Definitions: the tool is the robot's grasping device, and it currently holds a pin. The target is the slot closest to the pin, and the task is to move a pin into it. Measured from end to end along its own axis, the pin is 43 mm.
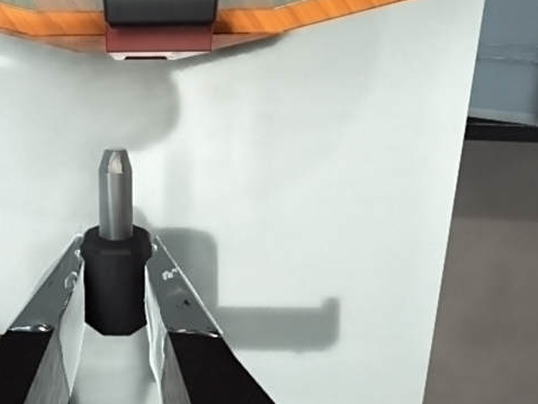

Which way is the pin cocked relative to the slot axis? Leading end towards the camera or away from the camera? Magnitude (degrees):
2° away
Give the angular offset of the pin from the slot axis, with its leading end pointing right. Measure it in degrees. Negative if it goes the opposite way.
0
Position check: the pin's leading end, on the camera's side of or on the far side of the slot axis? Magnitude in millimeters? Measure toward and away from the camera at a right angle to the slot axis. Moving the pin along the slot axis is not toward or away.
Can't tell exactly from this view: somewhere between 11.0 mm to the camera's side and 9.0 mm to the far side. I'd look again from closer, or from another side.
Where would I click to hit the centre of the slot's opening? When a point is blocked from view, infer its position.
(147, 57)
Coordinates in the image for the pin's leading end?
(115, 148)
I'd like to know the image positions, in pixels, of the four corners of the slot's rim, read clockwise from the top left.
(124, 56), (178, 55), (165, 58), (125, 59)
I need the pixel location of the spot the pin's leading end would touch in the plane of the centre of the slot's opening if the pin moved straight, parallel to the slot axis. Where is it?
(113, 58)
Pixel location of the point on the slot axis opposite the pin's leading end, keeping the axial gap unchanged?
(148, 150)
